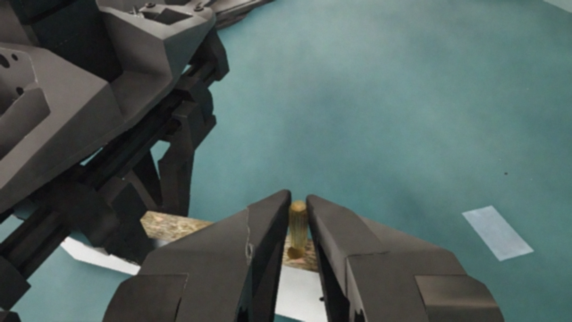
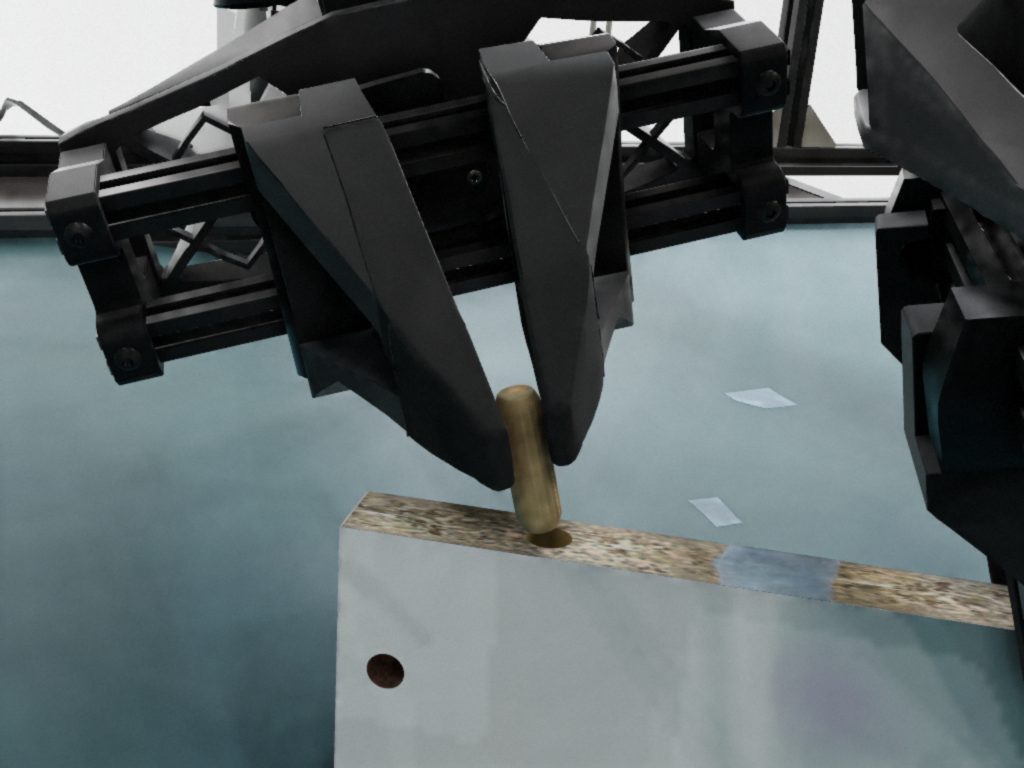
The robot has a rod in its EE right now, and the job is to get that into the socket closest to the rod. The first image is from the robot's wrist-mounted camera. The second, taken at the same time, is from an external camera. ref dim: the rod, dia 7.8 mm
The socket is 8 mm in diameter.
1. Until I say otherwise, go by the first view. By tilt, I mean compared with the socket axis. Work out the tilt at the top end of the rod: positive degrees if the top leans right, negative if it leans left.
+14°

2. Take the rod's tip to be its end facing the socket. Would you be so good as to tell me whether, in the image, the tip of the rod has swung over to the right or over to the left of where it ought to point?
It has swung 14° over to the left.

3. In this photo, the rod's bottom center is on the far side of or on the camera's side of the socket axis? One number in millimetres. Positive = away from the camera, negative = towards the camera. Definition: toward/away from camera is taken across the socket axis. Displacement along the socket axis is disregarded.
1.0

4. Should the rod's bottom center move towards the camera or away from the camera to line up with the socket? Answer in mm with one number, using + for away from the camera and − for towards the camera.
-1.0

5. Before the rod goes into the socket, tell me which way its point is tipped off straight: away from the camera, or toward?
Away

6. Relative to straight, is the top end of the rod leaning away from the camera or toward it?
It leans 6 degrees toward the camera.

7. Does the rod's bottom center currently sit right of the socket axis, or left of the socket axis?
Right
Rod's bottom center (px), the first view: [298, 243]
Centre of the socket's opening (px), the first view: [295, 251]
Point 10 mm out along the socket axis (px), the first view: [289, 238]
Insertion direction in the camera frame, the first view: [0.27, 0.73, 0.63]
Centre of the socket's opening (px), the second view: [548, 537]
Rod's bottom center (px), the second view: [541, 525]
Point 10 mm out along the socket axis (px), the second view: [554, 484]
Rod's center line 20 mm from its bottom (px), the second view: [520, 418]
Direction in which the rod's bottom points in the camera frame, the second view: [0.18, 0.91, 0.37]
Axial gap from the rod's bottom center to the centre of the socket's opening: 3.2 mm
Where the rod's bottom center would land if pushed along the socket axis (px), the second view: [540, 542]
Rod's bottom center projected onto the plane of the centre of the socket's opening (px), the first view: [300, 248]
